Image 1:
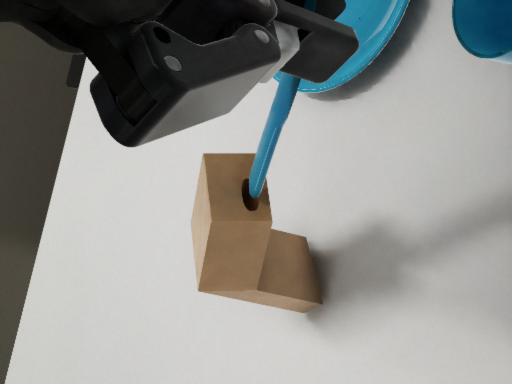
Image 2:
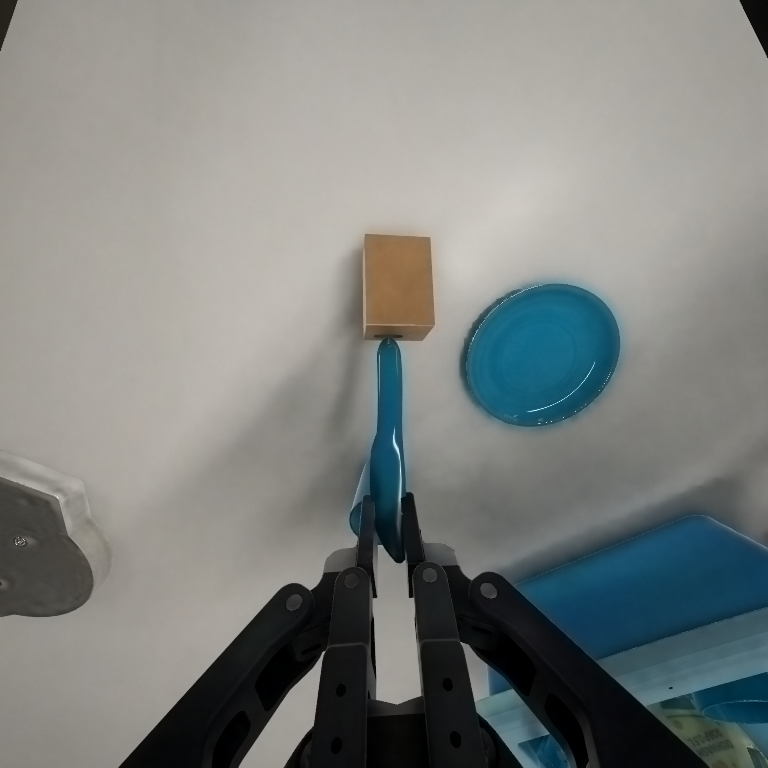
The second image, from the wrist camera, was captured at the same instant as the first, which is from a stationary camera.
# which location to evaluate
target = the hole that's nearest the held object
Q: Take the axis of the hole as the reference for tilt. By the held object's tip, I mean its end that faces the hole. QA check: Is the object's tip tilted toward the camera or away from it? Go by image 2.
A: The tip is tilted 4° toward the camera.
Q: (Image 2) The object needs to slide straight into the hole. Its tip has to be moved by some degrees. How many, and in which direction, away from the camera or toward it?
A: 4 degrees, away from the camera.
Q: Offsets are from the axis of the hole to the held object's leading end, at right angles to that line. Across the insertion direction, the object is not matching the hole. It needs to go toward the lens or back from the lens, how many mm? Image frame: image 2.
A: Toward the lens, 0.7 mm.
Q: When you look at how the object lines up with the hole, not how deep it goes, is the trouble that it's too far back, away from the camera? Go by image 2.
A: Yes
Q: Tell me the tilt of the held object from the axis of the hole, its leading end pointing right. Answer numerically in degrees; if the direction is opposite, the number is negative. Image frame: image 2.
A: 1
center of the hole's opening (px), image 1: [250, 194]
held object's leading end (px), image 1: [252, 192]
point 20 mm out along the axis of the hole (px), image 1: [257, 160]
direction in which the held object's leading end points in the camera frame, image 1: [-0.19, 0.59, 0.78]
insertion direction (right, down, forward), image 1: [-0.13, 0.60, 0.79]
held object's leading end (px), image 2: [388, 338]
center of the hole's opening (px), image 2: [388, 336]
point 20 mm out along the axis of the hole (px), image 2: [389, 376]
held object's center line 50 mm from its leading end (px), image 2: [390, 442]
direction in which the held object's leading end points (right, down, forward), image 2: [-0.01, -1.00, 0.10]
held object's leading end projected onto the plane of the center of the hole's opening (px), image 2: [388, 336]
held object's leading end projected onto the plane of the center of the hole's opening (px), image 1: [251, 194]
